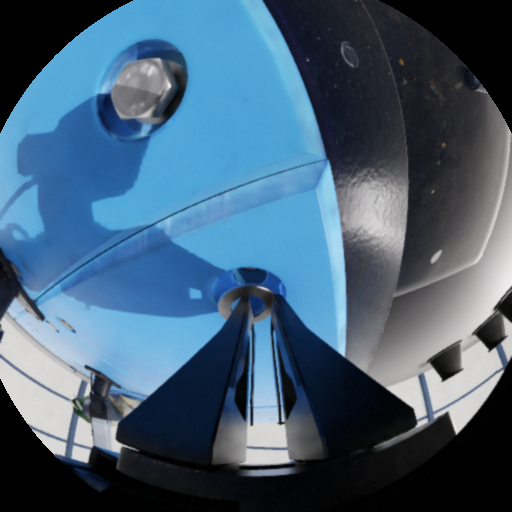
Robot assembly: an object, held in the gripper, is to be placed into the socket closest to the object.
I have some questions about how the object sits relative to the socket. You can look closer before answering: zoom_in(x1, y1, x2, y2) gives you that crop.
zoom_in(180, 230, 310, 360)
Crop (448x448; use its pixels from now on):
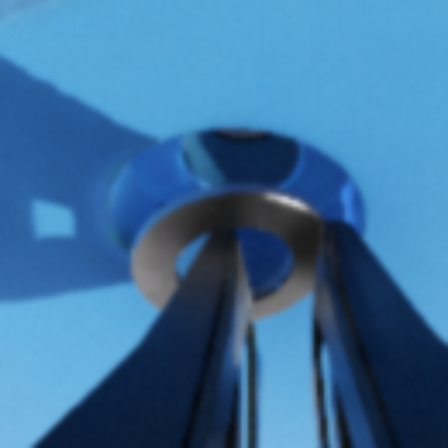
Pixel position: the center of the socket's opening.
(236, 224)
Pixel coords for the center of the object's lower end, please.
(232, 255)
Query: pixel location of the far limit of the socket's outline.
(232, 295)
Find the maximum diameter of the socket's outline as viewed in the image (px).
256 px
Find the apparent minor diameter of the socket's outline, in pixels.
164 px
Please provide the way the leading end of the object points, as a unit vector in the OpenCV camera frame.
[-0.15, -0.57, 0.81]
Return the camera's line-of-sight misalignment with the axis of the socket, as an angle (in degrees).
50°
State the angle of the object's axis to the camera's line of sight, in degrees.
49°
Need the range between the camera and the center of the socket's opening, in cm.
10.6 cm
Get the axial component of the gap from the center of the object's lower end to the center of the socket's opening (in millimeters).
6 mm
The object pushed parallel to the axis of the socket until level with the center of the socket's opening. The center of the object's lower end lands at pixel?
(234, 222)
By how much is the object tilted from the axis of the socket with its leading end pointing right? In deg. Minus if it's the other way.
-9
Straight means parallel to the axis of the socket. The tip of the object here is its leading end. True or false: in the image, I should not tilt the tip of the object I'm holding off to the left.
True
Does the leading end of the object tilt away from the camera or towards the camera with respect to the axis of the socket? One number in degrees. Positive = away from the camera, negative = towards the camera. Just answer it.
4
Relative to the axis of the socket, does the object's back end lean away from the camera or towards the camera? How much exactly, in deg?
Towards, 4°
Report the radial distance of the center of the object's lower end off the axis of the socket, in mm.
1 mm
